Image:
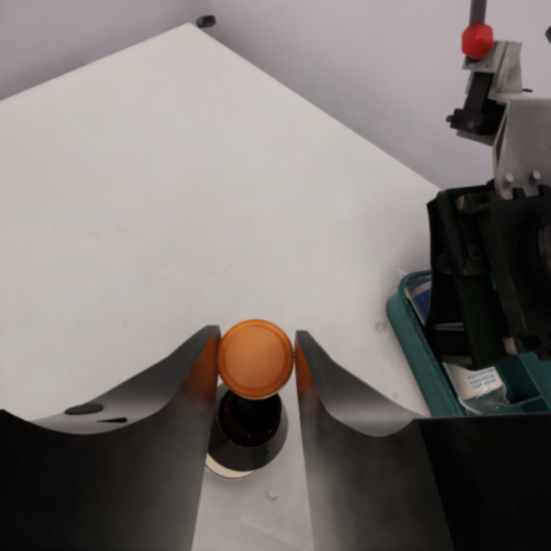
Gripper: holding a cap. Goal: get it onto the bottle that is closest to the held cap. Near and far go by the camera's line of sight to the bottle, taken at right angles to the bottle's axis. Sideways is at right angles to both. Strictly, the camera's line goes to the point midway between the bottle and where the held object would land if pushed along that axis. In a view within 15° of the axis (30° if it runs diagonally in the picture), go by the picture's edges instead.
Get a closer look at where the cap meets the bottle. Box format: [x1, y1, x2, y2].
[160, 270, 350, 460]
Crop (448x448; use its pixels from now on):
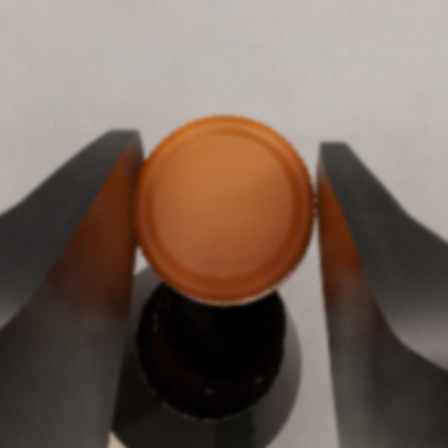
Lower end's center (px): (227,215)
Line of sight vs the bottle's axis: 15°
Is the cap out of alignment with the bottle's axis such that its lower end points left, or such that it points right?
Right
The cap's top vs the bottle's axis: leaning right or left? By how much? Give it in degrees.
3° left
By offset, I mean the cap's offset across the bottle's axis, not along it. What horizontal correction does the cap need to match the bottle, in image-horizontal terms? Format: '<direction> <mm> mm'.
right 8.0 mm
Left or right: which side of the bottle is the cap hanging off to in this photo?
left
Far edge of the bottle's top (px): (252,263)
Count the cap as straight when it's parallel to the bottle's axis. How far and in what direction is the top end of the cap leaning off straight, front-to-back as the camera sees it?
17° toward the camera
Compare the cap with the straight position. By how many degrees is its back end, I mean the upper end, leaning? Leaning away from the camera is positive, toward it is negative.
-17°
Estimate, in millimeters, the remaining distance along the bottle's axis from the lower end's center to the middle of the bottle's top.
Can't tell exactly from nearly end-on: probably 15 to 34 mm. A look from the side would settle it.
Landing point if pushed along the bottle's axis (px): (210,252)
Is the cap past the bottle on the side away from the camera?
Yes
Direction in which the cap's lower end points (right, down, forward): [-0.01, 0.30, 0.96]
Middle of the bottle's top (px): (222,321)
